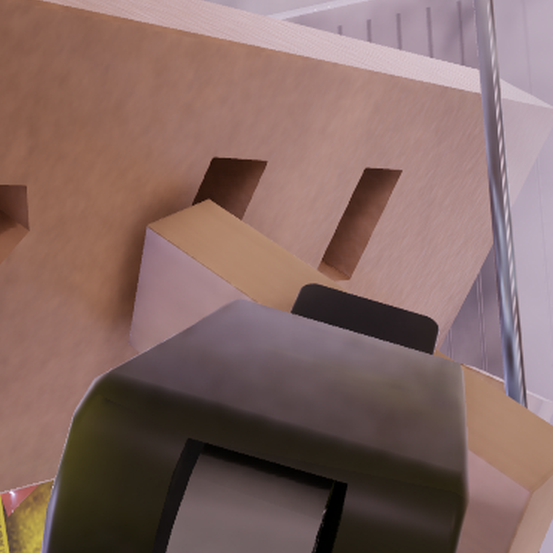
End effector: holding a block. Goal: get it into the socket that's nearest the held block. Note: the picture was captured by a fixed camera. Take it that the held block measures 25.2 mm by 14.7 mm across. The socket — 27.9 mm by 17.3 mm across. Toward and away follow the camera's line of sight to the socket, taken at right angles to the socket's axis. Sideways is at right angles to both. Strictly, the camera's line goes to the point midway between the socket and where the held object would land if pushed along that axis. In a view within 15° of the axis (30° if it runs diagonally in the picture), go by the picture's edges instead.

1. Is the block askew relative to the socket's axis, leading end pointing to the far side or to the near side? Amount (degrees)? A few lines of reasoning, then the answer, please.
Leading end at (167, 271)
50 mm back along its center line: (395, 433)
If it were straight, that would be at (396, 434)
The difference has a component of 1.6 px to the near side
At about 2.07 px/mm, that's 1.6 / 2.07 = 0.8 mm
Its tail end leans asin(0.8 / 50) = 1° that way, so its leading end points to the far side
Final answer: far side, 1°
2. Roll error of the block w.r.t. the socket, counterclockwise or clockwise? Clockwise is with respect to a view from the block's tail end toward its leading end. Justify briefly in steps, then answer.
Across its leading end, its midline runs from (157, 329) to (178, 210)
Matched to the socket, that would run from (140, 334) to (196, 206)
So it's rolled about 20° counterclockwise
Final answer: counterclockwise
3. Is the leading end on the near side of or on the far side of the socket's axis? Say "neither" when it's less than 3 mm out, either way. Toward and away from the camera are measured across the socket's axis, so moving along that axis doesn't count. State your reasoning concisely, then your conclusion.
Leading end at (167, 271), socket at (210, 228)
Gap along the axis ≈ 2.7 mm
Pushed straight in, it lands at (156, 263)
Its miss has a component of 23.3 px to the near side
Scale that way ≈ 2.95 px/mm
Offset = 23.3 / 2.95 = 7.9 mm
Final answer: near side
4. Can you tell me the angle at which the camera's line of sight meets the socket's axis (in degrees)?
59°
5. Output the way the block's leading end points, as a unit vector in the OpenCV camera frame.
[-0.75, -0.47, 0.46]
